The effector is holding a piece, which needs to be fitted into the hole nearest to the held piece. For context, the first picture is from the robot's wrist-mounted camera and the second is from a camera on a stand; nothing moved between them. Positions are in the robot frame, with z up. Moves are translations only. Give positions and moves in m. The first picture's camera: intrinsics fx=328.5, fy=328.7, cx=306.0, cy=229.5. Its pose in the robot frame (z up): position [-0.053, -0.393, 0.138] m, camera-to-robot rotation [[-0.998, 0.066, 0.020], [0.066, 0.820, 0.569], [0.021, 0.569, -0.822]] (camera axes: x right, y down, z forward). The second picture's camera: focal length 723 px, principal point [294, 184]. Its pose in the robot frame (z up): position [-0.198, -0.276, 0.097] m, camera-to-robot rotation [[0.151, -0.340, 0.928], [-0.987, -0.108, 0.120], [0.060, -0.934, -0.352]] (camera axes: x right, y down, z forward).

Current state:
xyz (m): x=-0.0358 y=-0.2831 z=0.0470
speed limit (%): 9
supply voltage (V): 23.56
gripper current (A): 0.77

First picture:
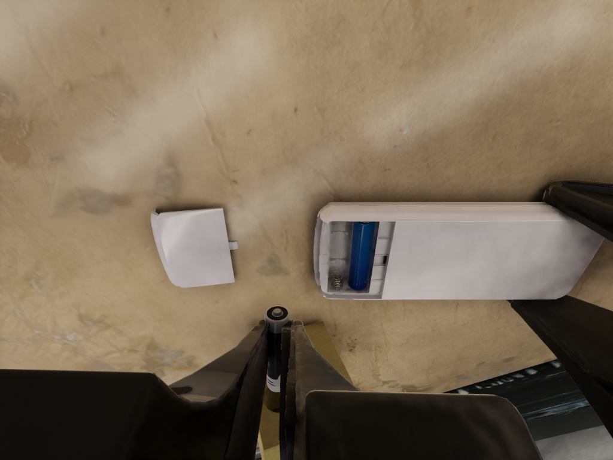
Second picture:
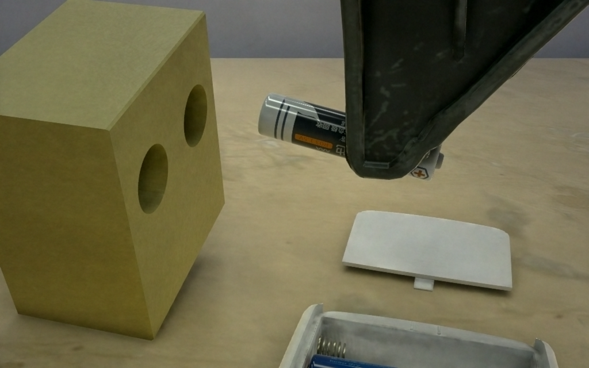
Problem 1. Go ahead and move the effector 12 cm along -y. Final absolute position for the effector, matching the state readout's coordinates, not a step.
x=-0.0358 y=-0.4031 z=0.0470
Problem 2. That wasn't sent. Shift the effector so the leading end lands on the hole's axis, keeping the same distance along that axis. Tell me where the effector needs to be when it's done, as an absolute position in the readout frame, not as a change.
x=-0.0358 y=-0.2831 z=0.0441
